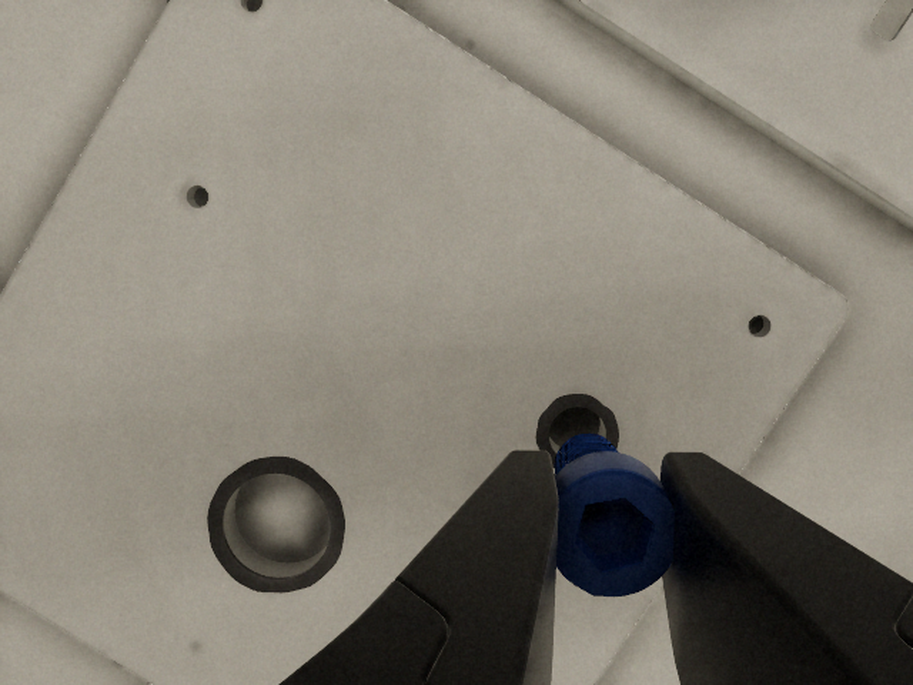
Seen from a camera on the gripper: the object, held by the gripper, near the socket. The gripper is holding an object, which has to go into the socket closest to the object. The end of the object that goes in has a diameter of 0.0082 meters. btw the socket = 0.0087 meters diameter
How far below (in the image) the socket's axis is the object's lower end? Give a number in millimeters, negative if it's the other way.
-3.3

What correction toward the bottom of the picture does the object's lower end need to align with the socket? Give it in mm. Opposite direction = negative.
+3.3
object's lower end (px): [587, 464]
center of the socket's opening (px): [577, 435]
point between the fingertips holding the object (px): [590, 498]
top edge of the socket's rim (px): [577, 406]
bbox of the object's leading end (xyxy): [553, 432, 620, 497]
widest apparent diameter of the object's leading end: 67 px
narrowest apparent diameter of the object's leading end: 65 px

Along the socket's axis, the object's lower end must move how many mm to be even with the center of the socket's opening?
Unclear when looking along the axis: probably 23 to 40 mm. A look from the side would help.
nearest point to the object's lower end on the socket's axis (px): [598, 491]
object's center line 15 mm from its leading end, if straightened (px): [599, 496]
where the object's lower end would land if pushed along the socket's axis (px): [568, 414]
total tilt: 0.1°
